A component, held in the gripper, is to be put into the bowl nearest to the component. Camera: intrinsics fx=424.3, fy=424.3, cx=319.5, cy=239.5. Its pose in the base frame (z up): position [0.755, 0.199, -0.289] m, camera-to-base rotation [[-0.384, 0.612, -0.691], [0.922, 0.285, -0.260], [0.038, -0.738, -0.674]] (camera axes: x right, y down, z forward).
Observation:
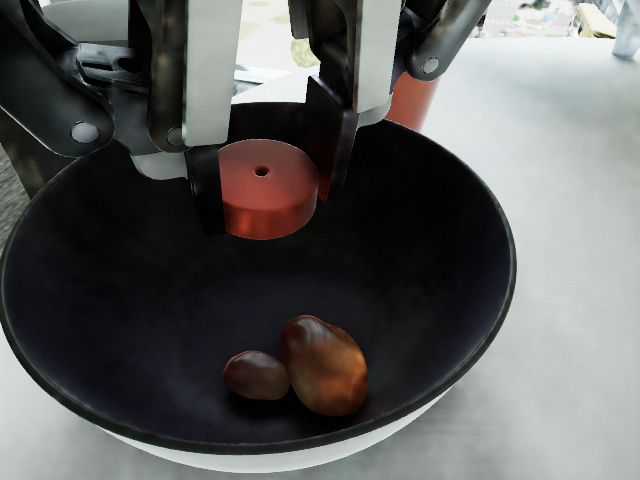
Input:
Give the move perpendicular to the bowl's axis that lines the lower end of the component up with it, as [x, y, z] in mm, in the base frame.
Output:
[-1.9, 1.5, 0.0]
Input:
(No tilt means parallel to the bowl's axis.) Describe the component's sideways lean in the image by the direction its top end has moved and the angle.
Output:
Right, 2°
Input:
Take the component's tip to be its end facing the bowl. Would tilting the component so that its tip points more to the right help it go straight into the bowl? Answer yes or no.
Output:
yes
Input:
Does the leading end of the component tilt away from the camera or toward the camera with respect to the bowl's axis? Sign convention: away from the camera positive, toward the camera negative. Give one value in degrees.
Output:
5
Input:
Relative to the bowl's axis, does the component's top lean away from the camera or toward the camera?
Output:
toward
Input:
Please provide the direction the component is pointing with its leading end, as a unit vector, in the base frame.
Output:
[-0.06, -0.08, -0.99]
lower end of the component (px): (261, 200)
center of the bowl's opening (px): (268, 207)
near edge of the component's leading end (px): (263, 241)
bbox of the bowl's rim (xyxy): [3, 106, 507, 443]
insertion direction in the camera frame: [-0.04, 0.74, 0.67]
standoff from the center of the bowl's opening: 4 mm
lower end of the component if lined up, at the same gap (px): (268, 198)
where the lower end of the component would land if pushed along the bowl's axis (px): (262, 209)
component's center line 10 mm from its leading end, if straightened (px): (260, 176)
